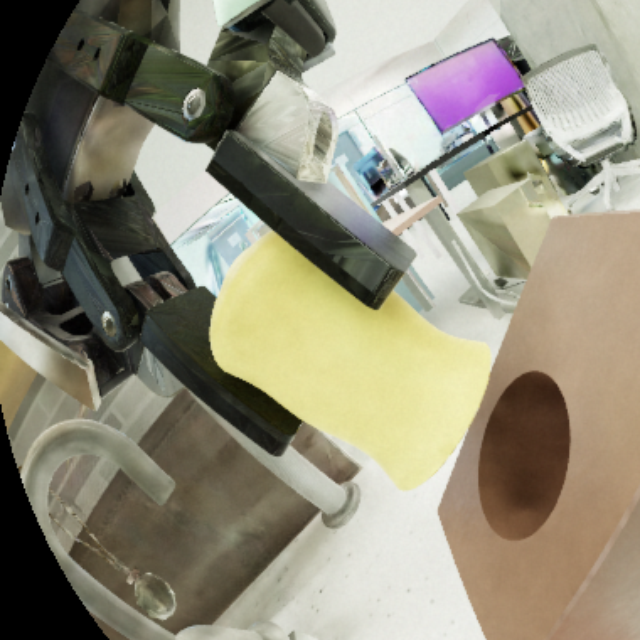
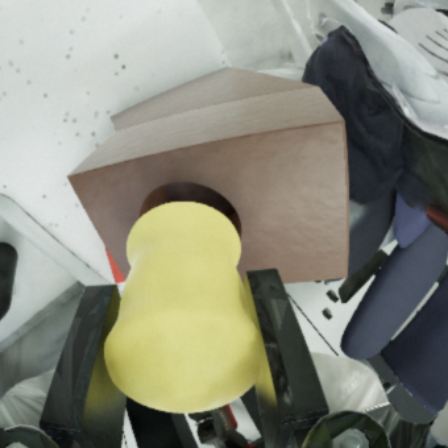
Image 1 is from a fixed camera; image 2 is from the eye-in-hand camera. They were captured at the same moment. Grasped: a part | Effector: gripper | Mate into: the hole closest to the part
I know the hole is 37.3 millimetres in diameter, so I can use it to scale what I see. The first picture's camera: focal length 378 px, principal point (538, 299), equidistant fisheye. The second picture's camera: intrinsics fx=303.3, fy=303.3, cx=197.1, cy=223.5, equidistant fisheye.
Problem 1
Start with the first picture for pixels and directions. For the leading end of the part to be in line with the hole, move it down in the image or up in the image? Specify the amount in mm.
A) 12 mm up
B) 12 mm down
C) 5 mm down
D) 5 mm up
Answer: C
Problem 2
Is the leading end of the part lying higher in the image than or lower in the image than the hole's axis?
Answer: higher
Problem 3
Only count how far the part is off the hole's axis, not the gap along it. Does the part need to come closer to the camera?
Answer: Yes.
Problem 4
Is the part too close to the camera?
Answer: No.
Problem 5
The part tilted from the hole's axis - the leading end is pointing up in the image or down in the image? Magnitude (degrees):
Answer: down, 16°
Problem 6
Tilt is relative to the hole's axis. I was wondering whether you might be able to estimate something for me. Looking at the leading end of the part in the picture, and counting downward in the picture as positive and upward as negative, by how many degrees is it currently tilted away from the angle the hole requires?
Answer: +16°
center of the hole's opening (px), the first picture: (515, 454)
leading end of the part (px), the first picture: (439, 414)
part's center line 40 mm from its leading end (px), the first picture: (271, 296)
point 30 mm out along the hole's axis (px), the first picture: (375, 423)
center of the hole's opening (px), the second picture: (189, 227)
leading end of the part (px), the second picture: (183, 252)
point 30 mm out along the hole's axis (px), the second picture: (166, 292)
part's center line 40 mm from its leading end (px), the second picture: (184, 365)
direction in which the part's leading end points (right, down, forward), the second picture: [-0.04, -0.49, 0.87]
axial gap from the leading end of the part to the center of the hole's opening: 18 mm
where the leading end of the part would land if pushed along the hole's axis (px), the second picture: (195, 218)
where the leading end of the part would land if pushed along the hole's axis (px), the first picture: (515, 432)
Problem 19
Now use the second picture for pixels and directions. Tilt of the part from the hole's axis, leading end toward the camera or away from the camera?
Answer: away
